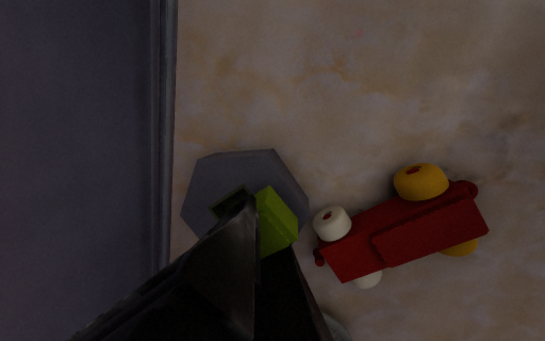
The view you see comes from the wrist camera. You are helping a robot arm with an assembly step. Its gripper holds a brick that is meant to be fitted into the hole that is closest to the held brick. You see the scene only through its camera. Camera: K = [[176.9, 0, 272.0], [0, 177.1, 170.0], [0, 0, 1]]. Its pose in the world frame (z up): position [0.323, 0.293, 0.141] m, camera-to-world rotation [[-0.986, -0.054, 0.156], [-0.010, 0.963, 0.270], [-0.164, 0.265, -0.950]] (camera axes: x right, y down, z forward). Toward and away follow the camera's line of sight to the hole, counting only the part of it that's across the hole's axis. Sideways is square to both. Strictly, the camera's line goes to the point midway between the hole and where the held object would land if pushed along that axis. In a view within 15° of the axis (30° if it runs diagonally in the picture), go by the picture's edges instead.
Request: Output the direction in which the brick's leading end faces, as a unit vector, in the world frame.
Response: [0.05, -0.16, -0.99]
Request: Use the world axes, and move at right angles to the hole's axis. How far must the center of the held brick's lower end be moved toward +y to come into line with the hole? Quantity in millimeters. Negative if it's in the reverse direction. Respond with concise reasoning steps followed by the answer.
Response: Move to the right ≈ -15.2 mm, along [-0.89, 0.45, 0.00]
Move further from the camera ≈ 16.1 mm, along [0.45, 0.89, 0.00]
y: -15.2 × 0.45 + 16.1 × 0.89 = 7.5 mm
So: +7.5
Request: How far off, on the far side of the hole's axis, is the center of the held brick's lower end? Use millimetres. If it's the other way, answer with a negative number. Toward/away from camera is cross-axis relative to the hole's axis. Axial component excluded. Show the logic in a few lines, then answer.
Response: Leading end at [265, 212], hole at [239, 215]
Gap along the axis ≈ 5.6 mm
Pushed straight in, it lands at [267, 208]
Its miss has a component of 19.1 px nearer to the camera
Scale that way ≈ 1.19 px/mm
Offset = 19.1 / 1.19 = 16.1 mm
So: -16.1
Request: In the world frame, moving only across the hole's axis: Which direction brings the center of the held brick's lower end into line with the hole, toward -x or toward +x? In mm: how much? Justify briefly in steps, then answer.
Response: Move to the right ≈ -15.2 mm, along [-0.89, 0.45, 0.00]
Move further from the camera ≈ 16.1 mm, along [0.45, 0.89, 0.00]
x: -15.2 × -0.89 + 16.1 × 0.45 = 20.8 mm
So: 20.8 mm +x
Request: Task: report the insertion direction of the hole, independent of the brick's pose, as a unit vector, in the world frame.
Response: [0.00, 0.00, -1.00]
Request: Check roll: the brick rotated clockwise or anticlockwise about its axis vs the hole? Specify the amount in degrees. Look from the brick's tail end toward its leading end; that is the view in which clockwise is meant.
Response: 1 degree anticlockwise
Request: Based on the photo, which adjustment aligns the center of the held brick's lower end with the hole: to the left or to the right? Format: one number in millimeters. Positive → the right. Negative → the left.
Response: -15.2
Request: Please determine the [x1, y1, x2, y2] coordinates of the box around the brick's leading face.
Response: [233, 184, 298, 236]
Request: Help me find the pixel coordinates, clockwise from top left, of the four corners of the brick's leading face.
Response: [233, 207], [269, 184], [298, 218], [262, 236]
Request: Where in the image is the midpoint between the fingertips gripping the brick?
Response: [251, 228]
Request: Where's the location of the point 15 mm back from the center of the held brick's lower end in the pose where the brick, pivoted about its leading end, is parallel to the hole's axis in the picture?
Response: [260, 224]
